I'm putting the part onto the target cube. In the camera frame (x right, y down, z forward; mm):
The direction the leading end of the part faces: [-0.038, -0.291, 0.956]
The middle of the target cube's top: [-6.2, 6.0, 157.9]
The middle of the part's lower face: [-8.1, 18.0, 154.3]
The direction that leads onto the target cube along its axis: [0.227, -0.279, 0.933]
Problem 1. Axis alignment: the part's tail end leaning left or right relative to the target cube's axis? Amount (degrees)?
right, 15 degrees
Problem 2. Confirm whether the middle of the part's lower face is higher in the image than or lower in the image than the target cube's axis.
lower
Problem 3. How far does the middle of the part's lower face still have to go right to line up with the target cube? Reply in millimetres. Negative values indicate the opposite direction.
+0.3
